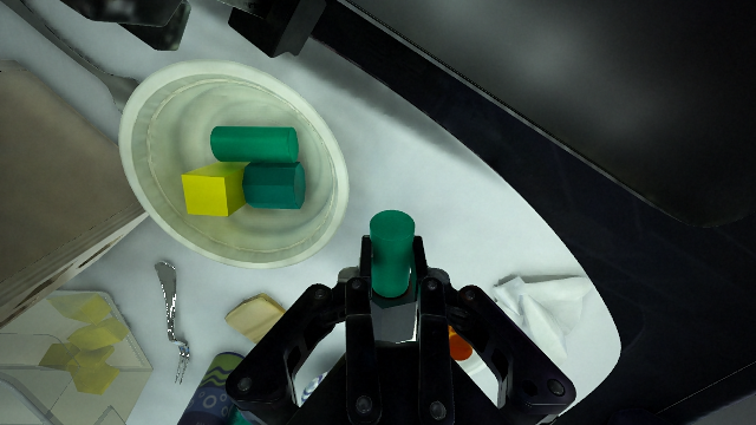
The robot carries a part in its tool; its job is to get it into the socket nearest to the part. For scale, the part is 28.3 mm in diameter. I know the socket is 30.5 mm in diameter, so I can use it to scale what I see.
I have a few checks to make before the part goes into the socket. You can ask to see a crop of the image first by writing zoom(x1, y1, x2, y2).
zoom(340, 190, 490, 340)
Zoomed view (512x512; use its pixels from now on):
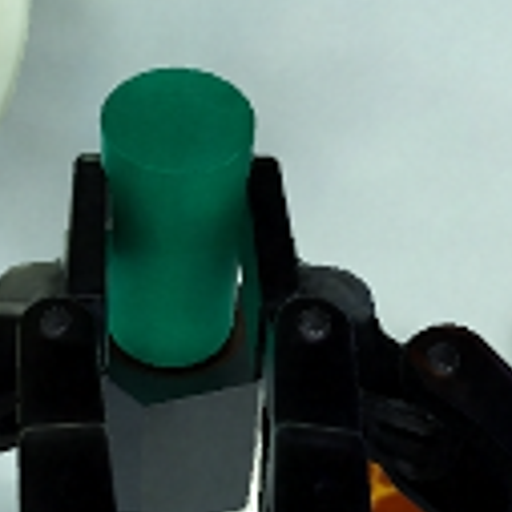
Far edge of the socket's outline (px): (172, 277)
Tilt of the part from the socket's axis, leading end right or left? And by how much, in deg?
0 degrees
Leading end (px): (169, 312)
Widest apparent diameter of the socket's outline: 136 px
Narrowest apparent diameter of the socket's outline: 95 px
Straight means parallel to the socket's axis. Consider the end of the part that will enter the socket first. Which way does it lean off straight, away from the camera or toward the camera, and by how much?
Away from the camera, 12°
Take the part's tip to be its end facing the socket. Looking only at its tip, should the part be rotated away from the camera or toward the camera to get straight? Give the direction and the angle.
Toward the camera, 12°
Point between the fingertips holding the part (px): (174, 186)
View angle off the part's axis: 36 degrees
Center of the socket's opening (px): (170, 322)
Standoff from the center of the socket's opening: 4 mm
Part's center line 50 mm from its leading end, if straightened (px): (177, 119)
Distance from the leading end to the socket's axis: 1 mm
